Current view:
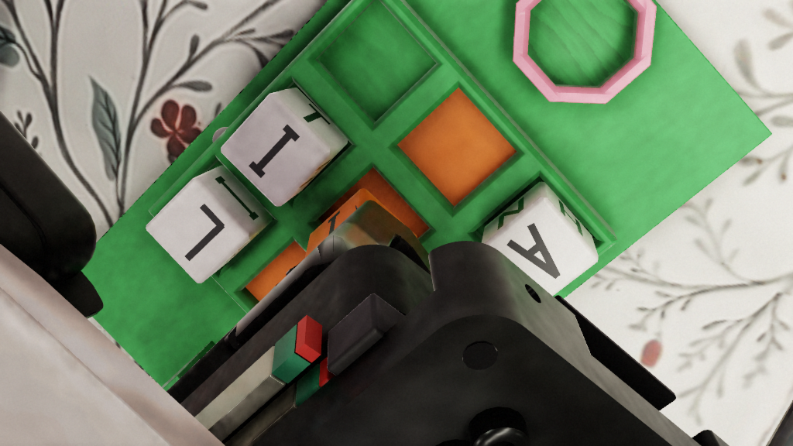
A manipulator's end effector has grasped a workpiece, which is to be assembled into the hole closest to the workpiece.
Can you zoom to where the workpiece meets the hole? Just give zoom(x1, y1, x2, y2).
zoom(210, 90, 480, 360)
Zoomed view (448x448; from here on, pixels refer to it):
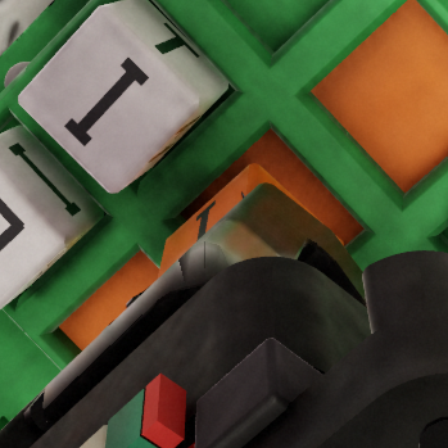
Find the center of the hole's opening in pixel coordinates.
(266, 227)
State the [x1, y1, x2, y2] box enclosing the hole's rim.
[163, 121, 372, 328]
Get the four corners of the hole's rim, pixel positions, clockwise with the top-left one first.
(163, 220), (268, 121), (372, 234), (265, 328)
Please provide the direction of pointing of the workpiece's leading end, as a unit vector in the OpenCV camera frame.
[0.01, -0.46, 0.89]
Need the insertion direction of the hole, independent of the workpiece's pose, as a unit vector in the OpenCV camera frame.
[0.16, -0.24, 0.96]
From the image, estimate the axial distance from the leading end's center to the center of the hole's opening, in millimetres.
4.3 mm
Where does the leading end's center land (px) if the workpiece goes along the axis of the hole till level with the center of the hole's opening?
(260, 234)
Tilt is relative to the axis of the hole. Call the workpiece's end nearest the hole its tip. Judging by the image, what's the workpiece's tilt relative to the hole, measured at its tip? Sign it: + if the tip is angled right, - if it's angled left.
-8°
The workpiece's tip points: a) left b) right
a
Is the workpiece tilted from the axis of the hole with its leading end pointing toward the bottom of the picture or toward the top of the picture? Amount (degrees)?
up, 13 deg
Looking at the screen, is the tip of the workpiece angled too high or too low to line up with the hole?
Too high
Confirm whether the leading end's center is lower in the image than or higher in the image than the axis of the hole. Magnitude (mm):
lower, 1.2 mm
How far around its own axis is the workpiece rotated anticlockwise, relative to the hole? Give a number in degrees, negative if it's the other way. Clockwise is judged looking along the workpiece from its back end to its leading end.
0
